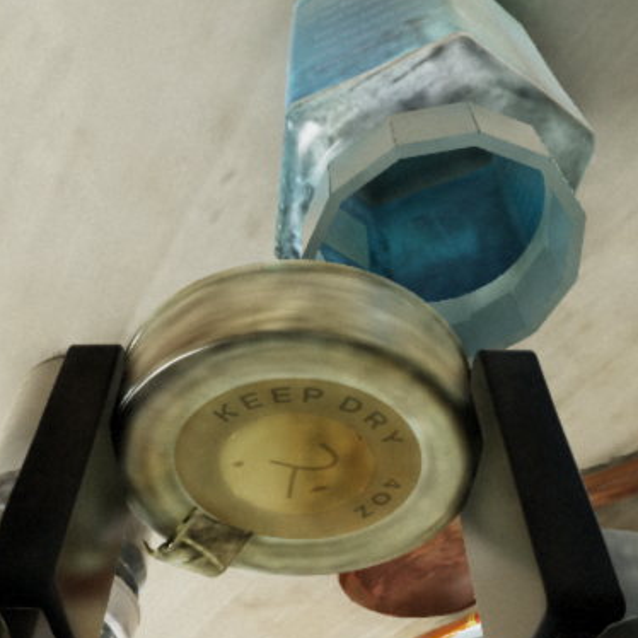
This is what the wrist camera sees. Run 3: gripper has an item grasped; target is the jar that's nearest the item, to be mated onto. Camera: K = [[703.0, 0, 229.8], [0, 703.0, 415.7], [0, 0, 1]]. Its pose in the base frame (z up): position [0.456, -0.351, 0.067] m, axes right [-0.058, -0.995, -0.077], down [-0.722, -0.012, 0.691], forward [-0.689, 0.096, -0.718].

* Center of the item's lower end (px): (291, 406)
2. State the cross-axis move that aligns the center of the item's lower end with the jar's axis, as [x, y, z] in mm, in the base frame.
[7.0, -22.5, 0.0]
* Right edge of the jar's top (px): (586, 247)
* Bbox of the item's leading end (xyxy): [119, 256, 471, 512]
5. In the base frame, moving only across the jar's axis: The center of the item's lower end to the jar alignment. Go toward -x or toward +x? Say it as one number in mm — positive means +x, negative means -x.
7.0
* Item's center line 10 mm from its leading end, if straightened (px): (290, 459)
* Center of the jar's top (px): (439, 268)
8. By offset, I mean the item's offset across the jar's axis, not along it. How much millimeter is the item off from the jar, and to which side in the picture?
23.3 mm to the left
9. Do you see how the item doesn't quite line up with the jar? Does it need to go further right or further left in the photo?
It needs to go further right.
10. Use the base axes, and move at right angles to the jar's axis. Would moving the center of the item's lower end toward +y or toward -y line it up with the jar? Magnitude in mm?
22.5 mm -y
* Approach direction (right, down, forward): [0.08, -0.69, 0.72]
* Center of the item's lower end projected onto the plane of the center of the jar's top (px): (293, 306)
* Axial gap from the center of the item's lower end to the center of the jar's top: 24.3 mm
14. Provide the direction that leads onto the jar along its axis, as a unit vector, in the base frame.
[0.00, 0.00, -1.00]
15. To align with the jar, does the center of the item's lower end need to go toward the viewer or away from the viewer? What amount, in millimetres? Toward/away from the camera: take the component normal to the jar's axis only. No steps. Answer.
3.4 mm toward
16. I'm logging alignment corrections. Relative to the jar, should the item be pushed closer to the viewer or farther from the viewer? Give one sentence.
It should be pushed closer to the viewer.
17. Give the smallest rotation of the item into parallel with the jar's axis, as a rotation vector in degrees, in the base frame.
[0, 1, 0]
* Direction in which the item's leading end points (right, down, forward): [0.07, -0.70, 0.71]
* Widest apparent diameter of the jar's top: 290 px
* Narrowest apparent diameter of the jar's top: 230 px
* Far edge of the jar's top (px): (441, 371)
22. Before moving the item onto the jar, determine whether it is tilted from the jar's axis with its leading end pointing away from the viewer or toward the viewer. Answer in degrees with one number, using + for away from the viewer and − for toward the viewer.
-1.1
